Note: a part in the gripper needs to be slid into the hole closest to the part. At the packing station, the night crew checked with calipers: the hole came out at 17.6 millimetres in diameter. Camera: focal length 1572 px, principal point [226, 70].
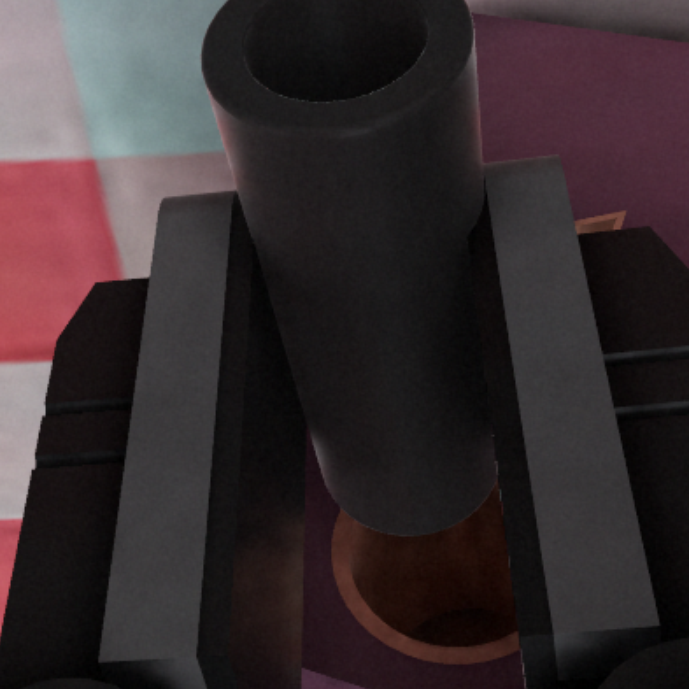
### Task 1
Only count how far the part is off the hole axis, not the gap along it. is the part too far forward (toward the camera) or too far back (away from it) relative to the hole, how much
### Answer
too far back, 0.7 mm
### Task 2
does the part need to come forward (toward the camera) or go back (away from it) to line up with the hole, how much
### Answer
forward, 0.7 mm
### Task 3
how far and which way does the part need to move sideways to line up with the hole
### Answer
2.4 mm right
